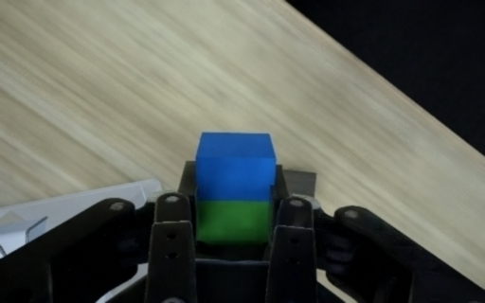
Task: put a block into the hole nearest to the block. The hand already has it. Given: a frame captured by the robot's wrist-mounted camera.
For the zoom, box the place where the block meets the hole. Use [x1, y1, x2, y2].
[130, 90, 320, 280]
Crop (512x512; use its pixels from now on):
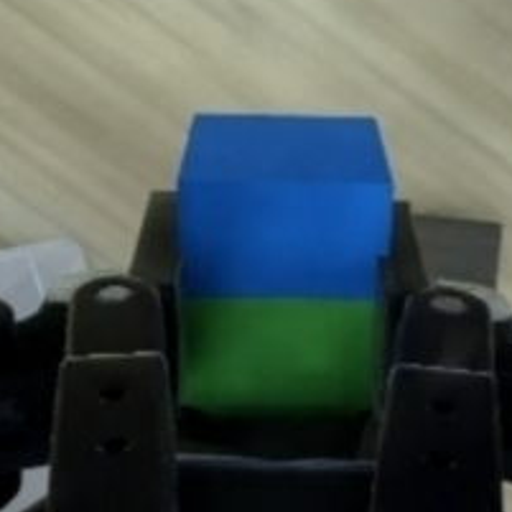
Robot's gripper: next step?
Tilt the block's rear end 2° away from the camera, pivoting on its leading end. Roll it 14° clockwise, as seen from its rear end. Move the block 2 mm toward the camera. Then slide it straight in.
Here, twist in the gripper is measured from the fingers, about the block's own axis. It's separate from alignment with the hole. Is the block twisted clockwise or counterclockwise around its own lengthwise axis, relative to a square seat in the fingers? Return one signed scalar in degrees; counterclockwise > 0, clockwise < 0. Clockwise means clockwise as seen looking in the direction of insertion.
1
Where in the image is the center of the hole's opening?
(277, 398)
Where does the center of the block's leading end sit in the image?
(279, 378)
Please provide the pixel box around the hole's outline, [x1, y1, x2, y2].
[155, 343, 383, 466]
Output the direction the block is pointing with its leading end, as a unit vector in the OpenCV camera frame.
[-0.03, 0.94, 0.35]
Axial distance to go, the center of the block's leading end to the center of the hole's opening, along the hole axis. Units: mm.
3 mm
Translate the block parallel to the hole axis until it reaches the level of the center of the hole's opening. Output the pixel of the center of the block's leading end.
(279, 393)
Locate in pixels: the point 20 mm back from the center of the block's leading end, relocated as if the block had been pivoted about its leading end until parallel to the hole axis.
(282, 274)
